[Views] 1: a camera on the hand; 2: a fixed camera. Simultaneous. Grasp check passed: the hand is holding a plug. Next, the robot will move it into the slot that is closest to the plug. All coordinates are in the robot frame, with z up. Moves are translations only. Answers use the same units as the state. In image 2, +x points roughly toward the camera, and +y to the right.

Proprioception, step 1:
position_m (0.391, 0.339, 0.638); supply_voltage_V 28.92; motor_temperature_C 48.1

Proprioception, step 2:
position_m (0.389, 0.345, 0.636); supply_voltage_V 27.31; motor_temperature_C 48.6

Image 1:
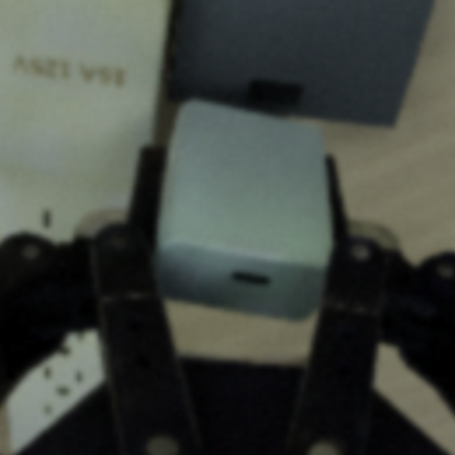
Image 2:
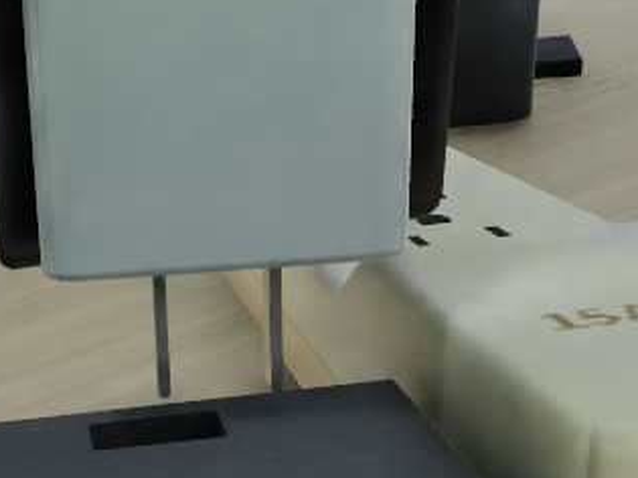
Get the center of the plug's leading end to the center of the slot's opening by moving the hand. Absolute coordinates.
(0.392, 0.337, 0.633)
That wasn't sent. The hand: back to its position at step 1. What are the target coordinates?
(0.391, 0.339, 0.638)
